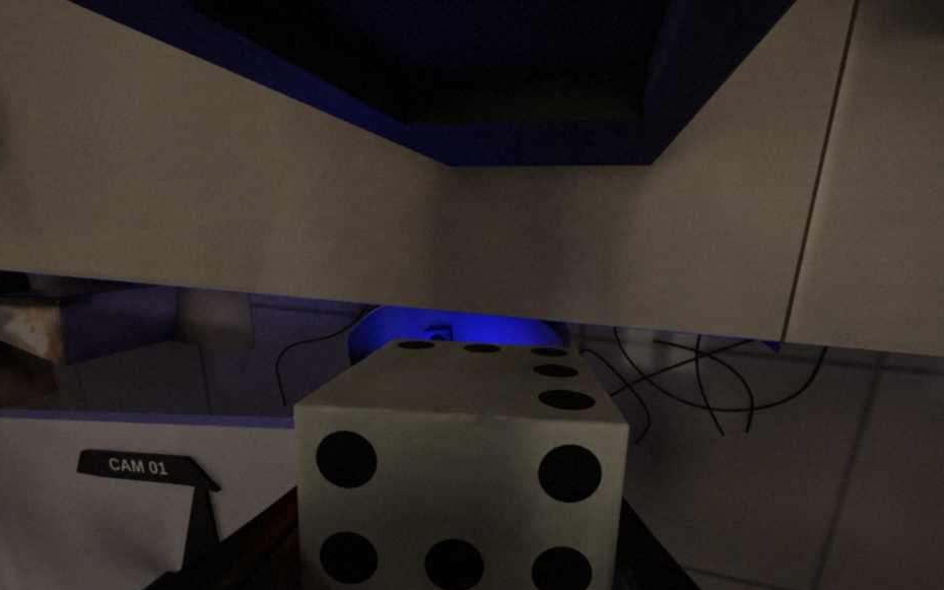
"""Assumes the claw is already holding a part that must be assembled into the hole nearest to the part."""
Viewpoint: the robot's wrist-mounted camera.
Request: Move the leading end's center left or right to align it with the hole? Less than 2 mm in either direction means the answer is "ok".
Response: ok

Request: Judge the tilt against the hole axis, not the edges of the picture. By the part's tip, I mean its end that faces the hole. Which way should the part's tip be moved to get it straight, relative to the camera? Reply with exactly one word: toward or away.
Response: toward

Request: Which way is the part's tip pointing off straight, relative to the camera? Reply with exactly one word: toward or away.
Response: away

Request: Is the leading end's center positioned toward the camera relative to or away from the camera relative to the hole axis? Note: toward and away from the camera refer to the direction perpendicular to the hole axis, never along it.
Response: Away

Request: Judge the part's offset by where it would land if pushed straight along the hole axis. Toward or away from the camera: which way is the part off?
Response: Away from the camera

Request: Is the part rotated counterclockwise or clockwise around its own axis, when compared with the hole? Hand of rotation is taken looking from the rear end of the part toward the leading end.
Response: Clockwise

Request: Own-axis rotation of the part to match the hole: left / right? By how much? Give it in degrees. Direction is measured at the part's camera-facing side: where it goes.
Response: 11° left

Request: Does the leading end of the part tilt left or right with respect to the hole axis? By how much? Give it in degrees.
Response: 1° right

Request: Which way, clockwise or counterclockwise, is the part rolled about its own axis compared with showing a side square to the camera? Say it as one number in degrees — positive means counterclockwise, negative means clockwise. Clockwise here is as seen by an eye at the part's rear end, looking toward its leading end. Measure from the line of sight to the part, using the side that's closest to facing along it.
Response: 5

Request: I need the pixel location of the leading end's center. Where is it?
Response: [475, 366]

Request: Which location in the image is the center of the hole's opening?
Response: [482, 78]

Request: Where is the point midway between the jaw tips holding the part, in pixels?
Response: [475, 466]

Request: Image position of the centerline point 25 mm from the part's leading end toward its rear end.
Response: [472, 462]

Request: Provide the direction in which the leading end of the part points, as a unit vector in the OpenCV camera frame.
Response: [0.04, -0.98, -0.17]

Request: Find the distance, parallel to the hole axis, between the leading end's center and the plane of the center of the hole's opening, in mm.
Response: 59.8 mm
